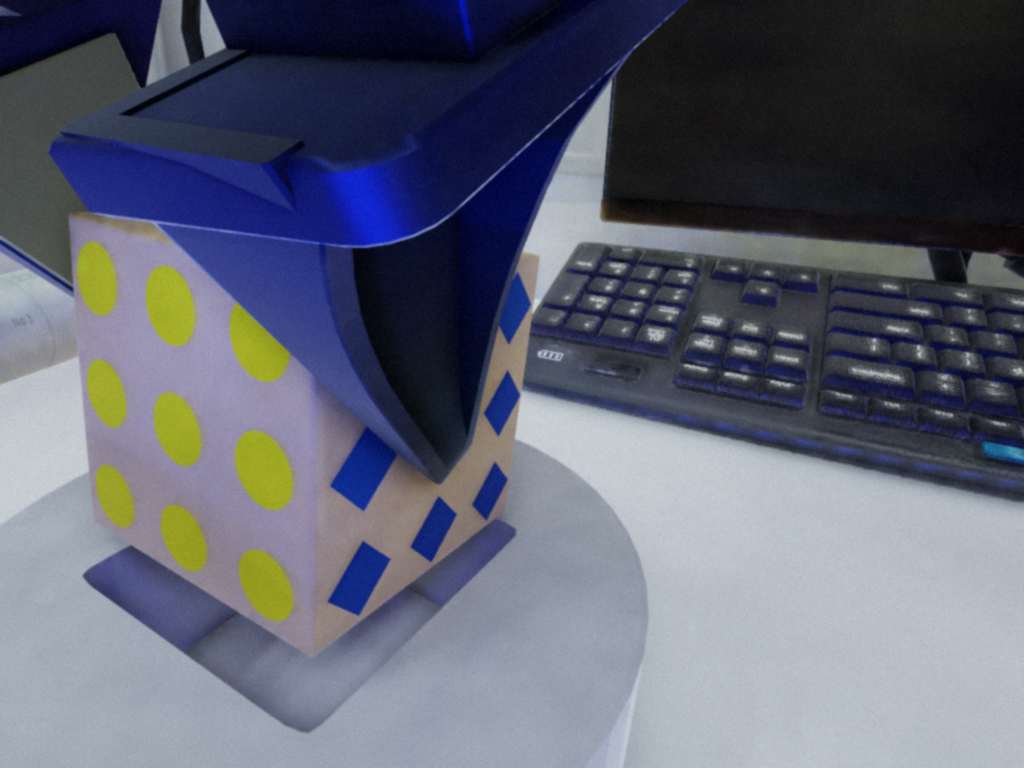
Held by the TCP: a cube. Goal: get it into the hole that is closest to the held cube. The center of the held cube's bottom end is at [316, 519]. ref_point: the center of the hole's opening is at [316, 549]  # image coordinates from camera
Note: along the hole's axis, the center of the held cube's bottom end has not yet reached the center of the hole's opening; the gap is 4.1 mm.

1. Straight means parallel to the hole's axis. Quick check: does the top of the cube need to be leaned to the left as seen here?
Yes.
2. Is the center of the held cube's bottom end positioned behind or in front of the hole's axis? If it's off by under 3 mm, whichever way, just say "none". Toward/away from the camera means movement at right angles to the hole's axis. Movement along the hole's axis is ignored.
behind
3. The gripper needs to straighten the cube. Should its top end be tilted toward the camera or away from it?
toward
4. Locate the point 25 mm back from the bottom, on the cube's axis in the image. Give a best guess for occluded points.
[319, 405]
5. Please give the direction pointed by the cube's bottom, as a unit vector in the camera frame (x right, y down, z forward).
[-0.12, 0.94, 0.33]
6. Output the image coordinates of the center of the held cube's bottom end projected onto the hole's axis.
[315, 533]
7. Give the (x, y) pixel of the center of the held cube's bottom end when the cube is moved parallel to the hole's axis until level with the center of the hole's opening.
[318, 536]
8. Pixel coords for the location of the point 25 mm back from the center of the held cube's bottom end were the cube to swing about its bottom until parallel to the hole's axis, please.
[307, 409]
